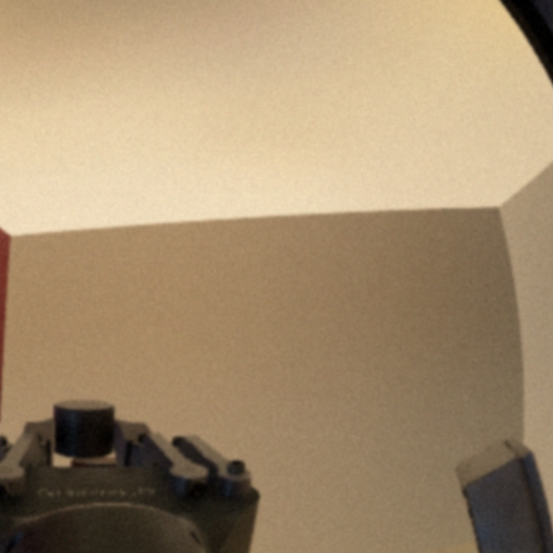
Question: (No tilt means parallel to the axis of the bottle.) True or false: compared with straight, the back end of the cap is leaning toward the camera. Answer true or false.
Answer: true

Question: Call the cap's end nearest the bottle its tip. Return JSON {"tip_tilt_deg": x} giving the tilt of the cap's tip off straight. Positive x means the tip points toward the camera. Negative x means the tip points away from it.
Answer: {"tip_tilt_deg": -8}

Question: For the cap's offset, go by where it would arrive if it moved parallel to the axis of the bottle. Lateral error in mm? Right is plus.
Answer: -7.6 mm
